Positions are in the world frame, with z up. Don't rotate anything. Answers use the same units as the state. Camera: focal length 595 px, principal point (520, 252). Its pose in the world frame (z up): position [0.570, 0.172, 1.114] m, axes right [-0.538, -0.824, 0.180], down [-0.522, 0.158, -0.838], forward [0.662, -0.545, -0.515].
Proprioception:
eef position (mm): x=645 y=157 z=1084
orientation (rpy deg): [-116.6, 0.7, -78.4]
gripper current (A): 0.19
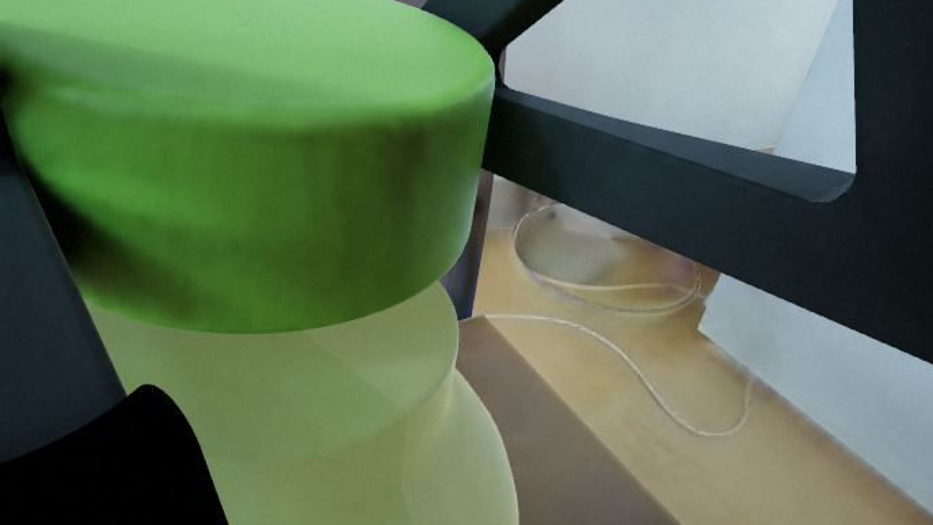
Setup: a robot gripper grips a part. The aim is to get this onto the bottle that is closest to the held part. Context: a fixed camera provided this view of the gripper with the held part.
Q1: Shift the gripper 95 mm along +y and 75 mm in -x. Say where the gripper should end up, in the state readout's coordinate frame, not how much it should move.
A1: x=570 y=252 z=1084
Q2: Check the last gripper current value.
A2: 0.19 A
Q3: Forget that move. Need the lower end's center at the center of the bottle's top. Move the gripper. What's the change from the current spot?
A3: x=-12 y=3 z=-7
